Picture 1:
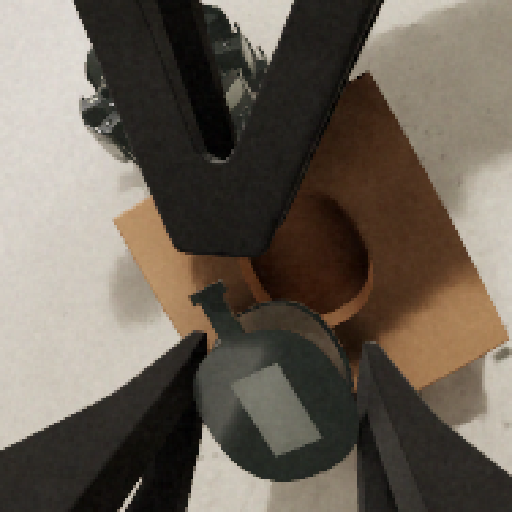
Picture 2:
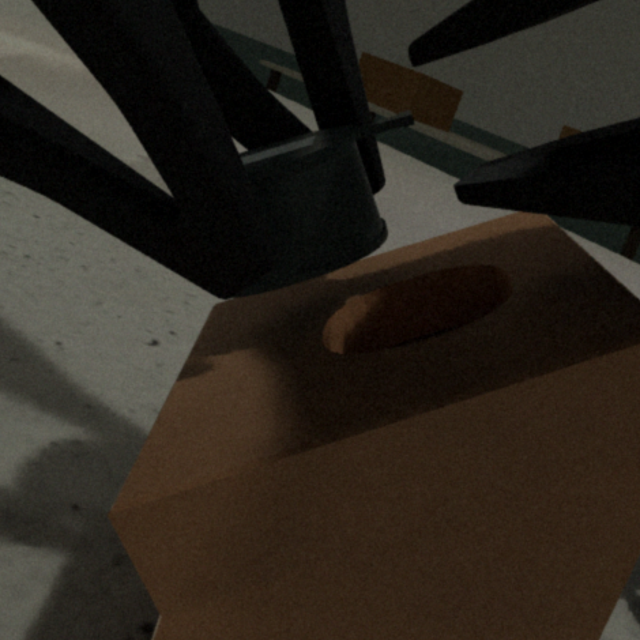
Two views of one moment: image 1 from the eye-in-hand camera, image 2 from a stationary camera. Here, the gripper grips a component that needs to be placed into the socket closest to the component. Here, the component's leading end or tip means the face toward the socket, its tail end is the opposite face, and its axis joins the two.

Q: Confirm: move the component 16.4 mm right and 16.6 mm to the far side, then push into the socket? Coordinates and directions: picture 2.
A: No. That move goes the wrong way. Shift the component 16.4 mm right and 16.6 mm to the near side. Then guide it straight in.
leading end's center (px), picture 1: (283, 370)
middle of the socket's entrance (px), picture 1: (304, 262)
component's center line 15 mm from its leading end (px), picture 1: (278, 399)
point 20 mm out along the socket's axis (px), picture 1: (300, 283)
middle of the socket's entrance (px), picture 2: (417, 305)
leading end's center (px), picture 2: (303, 258)
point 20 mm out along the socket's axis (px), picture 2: (383, 197)
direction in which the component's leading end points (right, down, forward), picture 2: [0.26, 0.90, 0.34]
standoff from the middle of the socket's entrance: 9.9 mm
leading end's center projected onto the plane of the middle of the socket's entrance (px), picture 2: (320, 305)
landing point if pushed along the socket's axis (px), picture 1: (287, 354)
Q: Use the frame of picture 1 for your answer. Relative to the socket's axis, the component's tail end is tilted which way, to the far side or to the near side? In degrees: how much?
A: 0°
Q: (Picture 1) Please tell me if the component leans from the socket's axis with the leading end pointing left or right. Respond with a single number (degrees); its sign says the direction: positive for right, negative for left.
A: -1
